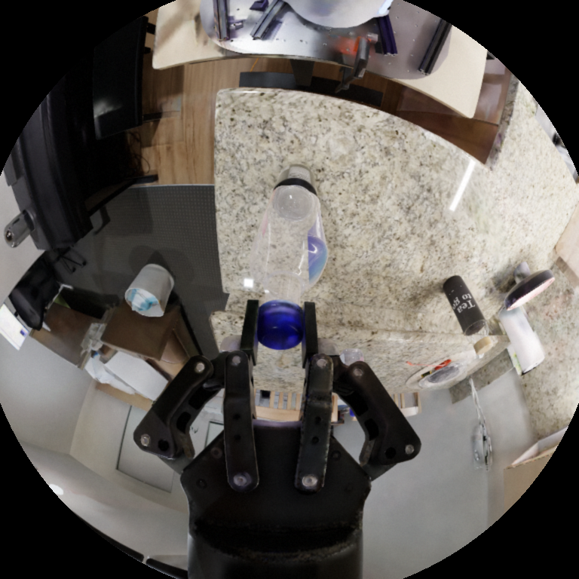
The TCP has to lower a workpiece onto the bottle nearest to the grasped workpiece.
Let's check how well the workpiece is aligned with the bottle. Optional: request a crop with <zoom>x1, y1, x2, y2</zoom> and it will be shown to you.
<zoom>220, 260, 320, 360</zoom>
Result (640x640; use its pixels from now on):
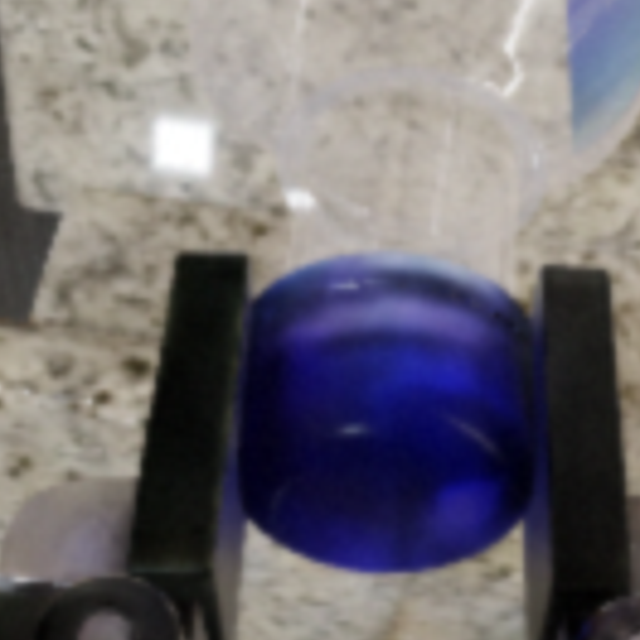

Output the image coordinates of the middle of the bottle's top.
x=397, y=307

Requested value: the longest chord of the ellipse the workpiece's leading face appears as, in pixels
296

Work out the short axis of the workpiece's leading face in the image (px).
180

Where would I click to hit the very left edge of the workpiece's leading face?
x=239, y=338

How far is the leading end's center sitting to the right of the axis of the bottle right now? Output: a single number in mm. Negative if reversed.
-1

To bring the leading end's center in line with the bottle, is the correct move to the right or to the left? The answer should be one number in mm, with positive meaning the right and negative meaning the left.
1

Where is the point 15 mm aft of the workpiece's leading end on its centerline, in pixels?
x=383, y=469

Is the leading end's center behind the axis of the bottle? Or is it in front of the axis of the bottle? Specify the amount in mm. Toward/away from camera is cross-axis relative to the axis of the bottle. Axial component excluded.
2 mm in front

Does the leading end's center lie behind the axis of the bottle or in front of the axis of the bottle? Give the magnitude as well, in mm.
2 mm in front

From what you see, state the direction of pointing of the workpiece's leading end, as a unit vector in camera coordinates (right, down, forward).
[0.00, -0.71, 0.70]

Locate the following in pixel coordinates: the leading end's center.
x=387, y=347
